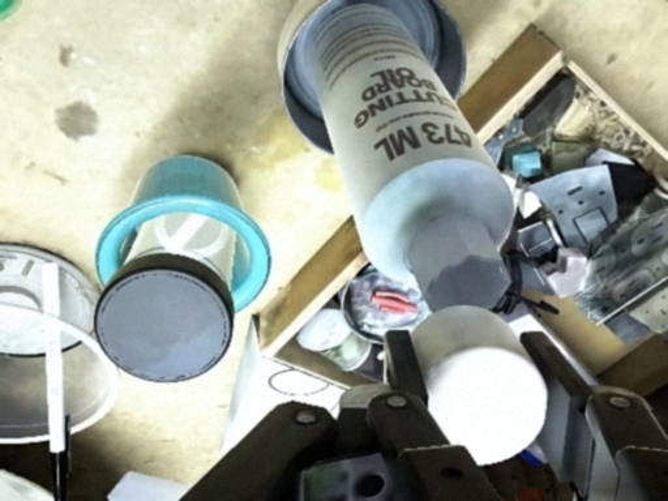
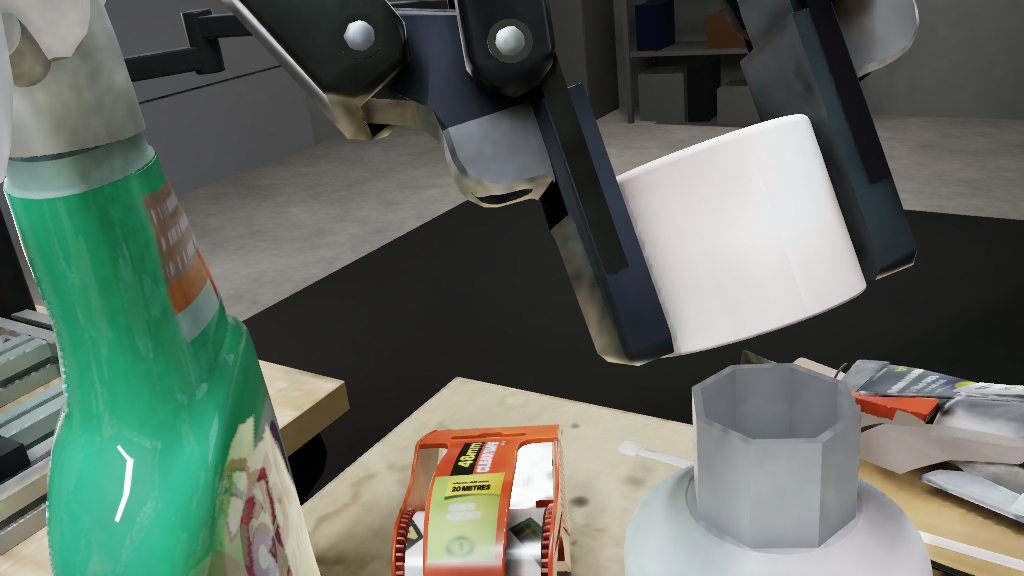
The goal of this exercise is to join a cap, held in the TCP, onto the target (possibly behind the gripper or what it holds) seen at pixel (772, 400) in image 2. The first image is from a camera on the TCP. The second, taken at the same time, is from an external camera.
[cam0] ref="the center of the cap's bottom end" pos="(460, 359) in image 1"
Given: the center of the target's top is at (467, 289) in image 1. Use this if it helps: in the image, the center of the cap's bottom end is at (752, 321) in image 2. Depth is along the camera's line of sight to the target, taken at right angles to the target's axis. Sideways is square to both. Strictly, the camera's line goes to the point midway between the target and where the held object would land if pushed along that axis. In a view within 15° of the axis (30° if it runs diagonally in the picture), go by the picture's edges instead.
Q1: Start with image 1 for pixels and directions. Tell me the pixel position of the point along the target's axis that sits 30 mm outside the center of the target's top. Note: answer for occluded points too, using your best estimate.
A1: (504, 370)

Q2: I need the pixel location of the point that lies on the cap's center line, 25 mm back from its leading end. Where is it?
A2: (480, 407)

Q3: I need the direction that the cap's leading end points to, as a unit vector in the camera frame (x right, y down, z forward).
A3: [0.00, -0.29, 0.96]

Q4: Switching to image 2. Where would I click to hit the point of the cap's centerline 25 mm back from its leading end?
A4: (696, 158)

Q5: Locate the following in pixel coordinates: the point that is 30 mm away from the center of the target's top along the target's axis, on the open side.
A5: (773, 226)

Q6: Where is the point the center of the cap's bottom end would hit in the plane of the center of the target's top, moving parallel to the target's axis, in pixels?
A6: (752, 433)

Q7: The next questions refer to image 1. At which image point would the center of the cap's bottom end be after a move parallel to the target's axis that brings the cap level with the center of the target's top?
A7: (440, 309)

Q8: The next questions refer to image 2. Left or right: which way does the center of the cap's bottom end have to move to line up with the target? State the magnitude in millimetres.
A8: Right, 3.0 mm

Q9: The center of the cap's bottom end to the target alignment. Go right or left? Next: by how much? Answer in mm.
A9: Right, 3.0 mm

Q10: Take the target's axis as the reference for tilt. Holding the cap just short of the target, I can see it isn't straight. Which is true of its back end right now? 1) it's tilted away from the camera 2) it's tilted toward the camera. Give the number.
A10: 1

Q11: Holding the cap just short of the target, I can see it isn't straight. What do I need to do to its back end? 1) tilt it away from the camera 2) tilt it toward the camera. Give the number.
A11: 2

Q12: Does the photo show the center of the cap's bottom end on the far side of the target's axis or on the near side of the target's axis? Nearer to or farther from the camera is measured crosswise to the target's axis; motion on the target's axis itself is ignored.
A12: Near side

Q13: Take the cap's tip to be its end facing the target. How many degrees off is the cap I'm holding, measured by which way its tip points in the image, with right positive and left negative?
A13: 18°

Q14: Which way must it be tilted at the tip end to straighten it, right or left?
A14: left
